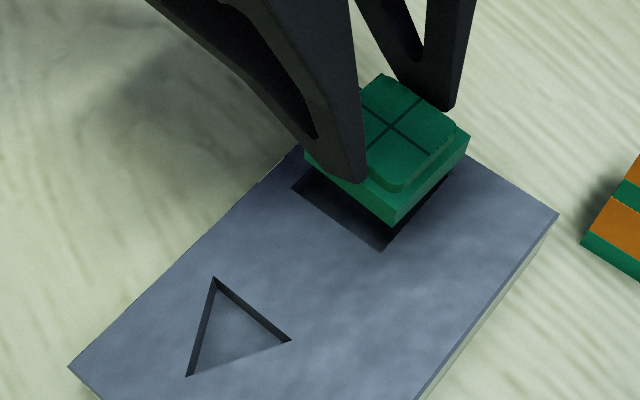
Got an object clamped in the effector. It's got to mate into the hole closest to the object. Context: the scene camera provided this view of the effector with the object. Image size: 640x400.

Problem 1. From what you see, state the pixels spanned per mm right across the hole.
3.5
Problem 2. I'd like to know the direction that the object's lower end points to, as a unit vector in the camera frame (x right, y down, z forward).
[-0.03, 0.50, 0.86]
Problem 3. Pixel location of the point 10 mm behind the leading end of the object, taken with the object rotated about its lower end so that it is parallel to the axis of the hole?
(387, 135)
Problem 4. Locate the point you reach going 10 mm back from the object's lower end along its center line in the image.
(388, 136)
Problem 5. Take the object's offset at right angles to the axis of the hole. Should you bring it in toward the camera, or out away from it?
In toward the camera
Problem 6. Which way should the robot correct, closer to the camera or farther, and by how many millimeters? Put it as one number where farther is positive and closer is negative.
-2.9 mm
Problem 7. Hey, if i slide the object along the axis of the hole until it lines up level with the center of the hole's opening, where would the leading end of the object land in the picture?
(382, 174)
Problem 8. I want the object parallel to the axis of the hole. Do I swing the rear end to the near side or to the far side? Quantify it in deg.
0°
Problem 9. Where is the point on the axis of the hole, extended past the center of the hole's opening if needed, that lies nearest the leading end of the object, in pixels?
(371, 164)
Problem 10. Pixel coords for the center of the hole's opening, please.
(369, 181)
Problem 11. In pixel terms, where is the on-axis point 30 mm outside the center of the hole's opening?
(376, 117)
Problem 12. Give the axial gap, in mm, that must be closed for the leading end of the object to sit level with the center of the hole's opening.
9.2 mm
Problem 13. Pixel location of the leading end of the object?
(384, 156)
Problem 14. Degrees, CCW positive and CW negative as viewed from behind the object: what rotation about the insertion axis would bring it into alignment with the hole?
3°
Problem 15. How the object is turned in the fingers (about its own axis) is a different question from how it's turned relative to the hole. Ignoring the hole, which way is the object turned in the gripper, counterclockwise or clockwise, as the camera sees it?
It's turned counterclockwise in the gripper.
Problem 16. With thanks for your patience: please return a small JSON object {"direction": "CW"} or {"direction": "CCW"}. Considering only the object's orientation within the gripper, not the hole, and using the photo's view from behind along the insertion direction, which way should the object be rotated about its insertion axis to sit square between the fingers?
{"direction": "CW"}
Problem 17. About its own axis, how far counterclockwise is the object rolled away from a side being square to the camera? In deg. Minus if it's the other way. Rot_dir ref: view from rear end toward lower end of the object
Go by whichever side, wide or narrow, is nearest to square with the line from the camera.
-31
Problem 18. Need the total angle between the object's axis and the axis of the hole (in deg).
2°
